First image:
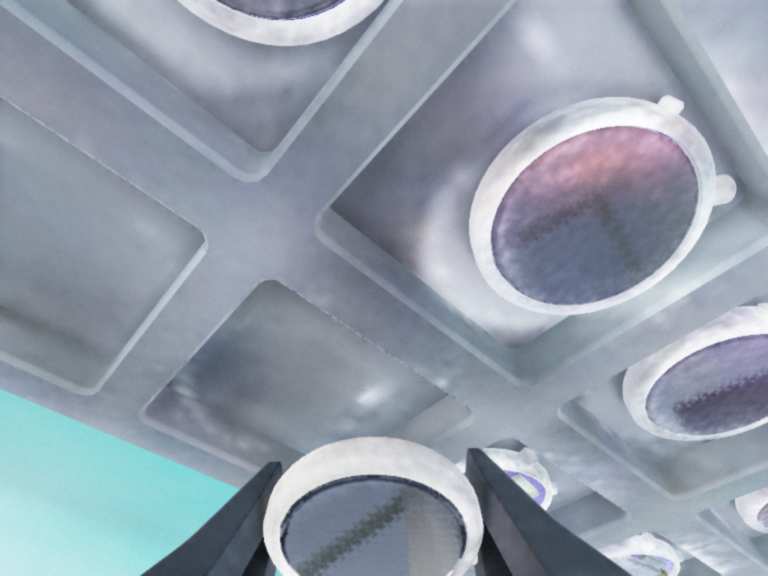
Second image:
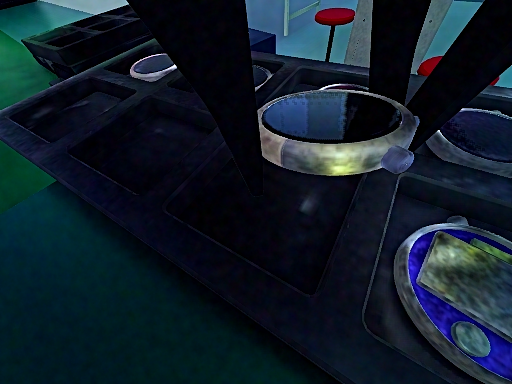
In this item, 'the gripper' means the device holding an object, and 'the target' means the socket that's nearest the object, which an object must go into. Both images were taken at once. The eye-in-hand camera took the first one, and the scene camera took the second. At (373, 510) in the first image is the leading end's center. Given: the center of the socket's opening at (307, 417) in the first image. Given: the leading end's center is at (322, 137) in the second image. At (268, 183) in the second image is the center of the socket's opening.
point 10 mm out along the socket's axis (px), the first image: (300, 452)
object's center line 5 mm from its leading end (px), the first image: (373, 531)
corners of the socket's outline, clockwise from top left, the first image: (265, 273), (482, 416), (332, 506), (134, 418)
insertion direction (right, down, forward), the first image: [0.01, -0.59, 0.81]
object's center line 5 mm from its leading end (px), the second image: (324, 121)
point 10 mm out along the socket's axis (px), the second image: (267, 167)
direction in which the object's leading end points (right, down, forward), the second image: [0.10, 0.75, 0.66]
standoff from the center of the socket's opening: 22.1 mm
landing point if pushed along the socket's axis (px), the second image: (313, 181)
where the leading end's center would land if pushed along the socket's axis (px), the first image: (376, 425)
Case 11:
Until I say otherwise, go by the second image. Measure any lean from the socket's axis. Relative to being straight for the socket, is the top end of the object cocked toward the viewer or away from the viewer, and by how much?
Away from the viewer, 11.7°
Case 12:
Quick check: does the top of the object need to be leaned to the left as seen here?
No.
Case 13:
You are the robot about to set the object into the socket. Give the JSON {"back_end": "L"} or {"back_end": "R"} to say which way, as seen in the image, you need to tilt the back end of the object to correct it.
{"back_end": "R"}
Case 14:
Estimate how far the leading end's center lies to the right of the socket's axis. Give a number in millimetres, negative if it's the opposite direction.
17.7
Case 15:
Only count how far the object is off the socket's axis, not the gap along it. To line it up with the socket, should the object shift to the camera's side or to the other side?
the camera's side
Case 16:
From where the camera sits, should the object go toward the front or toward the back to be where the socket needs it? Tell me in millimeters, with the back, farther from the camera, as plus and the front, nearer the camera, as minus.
-3.3 mm
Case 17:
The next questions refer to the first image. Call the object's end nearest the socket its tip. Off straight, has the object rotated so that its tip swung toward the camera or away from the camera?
Away from the camera
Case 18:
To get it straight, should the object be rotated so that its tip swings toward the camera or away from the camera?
Toward the camera
